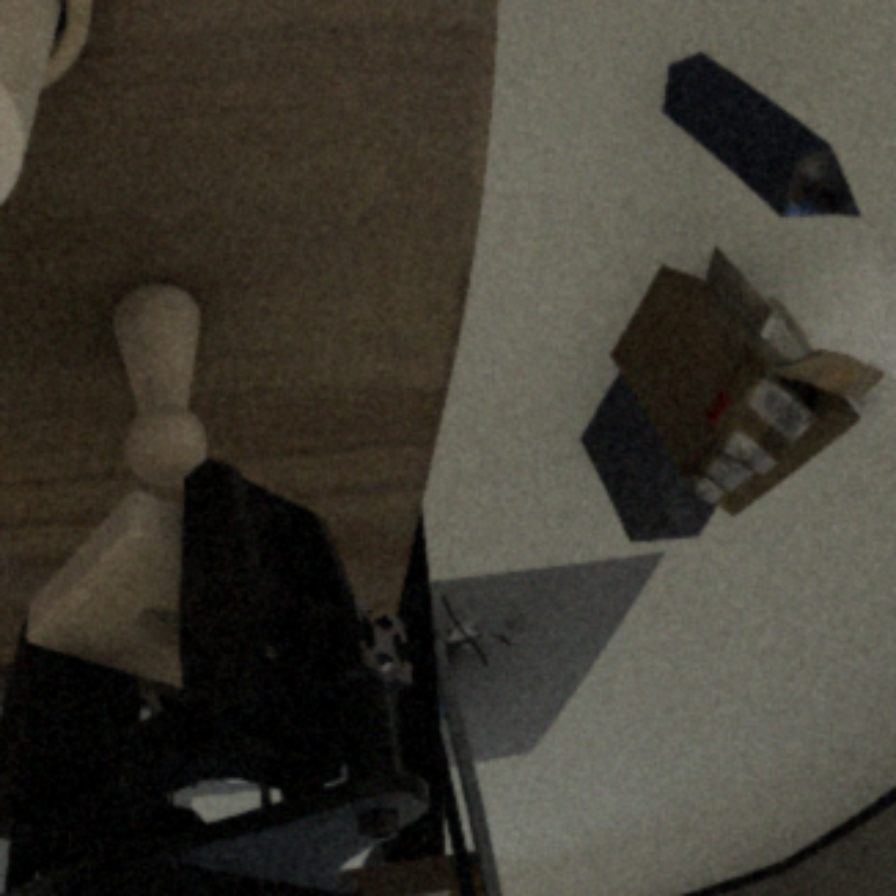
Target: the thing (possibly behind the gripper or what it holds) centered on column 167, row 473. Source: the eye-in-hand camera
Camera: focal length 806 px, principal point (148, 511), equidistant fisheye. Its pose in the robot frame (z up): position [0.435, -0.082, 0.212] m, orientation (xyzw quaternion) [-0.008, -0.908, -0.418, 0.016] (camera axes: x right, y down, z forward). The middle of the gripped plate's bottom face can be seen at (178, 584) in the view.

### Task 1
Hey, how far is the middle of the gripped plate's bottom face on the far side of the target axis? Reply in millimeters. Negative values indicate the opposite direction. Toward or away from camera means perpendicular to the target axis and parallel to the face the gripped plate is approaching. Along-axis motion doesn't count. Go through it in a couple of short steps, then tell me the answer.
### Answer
Leading end at (178, 584), target at (167, 473)
Gap along the axis ≈ 36.4 mm
Pushed straight on, it lands at (168, 453)
Its miss has a component of 19.8 px toward the camera
Scale that way ≈ 3.0 px/mm
Offset = 19.8 / 3.0 = 6.6 mm
Answer: -6.6
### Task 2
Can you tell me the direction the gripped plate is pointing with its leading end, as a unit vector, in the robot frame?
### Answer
[-0.06, -0.02, -1.00]
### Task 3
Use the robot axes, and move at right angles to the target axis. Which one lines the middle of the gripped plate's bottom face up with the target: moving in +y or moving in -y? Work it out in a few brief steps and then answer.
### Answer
Move right ≈ -0.5 mm, along [-1.00, -0.07, 0.00]
Move away from the camera ≈ 6.6 mm, along [-0.07, 1.00, 0.00]
y: -0.5 × -0.07 + 6.6 × 1.0 = 6.6 mm
Answer: +y
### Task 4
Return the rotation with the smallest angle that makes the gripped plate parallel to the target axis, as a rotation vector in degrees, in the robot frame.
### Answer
[1, -3, 0]
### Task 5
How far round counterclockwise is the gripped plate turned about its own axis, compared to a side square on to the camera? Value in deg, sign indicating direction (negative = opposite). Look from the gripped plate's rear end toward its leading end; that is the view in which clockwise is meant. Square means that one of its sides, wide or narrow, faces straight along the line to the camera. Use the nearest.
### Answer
-32
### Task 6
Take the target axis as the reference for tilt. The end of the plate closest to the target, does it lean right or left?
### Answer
It leans right.
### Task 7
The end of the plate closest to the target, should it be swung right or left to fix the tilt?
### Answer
It should be swung left.
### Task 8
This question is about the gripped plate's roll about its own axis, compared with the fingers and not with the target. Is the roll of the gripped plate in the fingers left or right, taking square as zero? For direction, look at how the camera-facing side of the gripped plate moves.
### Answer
left
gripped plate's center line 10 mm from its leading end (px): (177, 627)
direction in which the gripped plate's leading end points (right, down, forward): [0.02, -0.77, 0.63]
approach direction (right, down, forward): [-0.03, -0.76, 0.65]
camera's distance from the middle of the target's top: 18.8 cm
